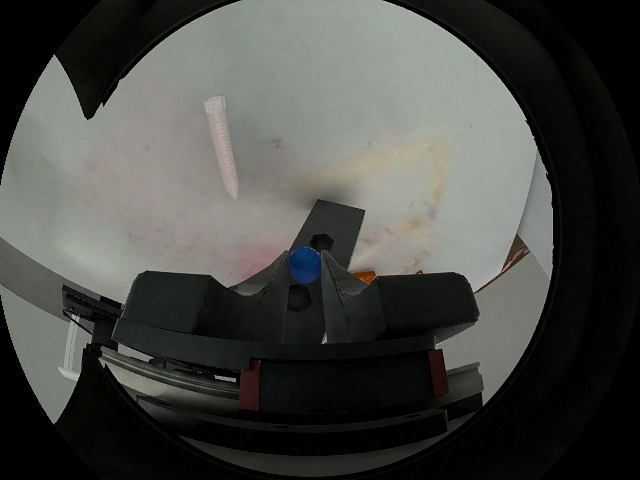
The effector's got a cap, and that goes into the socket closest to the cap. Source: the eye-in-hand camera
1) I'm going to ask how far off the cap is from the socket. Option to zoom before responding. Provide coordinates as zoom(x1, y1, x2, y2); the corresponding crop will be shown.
zoom(270, 240, 370, 340)
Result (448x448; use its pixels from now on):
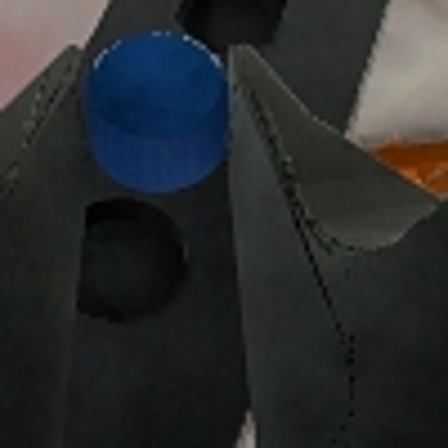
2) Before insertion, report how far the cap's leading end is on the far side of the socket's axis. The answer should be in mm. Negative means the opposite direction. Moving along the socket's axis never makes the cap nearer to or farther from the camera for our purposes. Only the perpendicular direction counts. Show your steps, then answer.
Leading end at [159, 131], socket at [118, 257]
Gap along the axis ≈ 27.2 mm
Pushed straight in, it lands at [166, 216]
Its miss has a component of 34.4 px further from the camera
Scale that way ≈ 5.07 px/mm
Offset = 34.4 / 5.07 = 6.8 mm
So: 6.8
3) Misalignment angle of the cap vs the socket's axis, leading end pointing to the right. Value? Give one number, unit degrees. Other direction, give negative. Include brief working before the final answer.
Leading end at [159, 131]
10 mm back along its center line: [156, 93]
If it were straight, that would be at [156, 93]
The difference has a component of 0.2 px to the right
At about 6.9 px/mm, that's 0.2 / 6.9 = 0.0 mm
Its rear end leans asin(0.0 / 10) = 0° that way
So: 0
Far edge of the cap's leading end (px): [150, 76]
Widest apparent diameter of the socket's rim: 137 px
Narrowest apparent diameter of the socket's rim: 122 px
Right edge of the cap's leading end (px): [228, 122]
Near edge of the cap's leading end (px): [168, 191]
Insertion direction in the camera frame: [-0.01, 0.66, 0.76]
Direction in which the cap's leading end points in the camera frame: [-0.01, 0.66, 0.75]
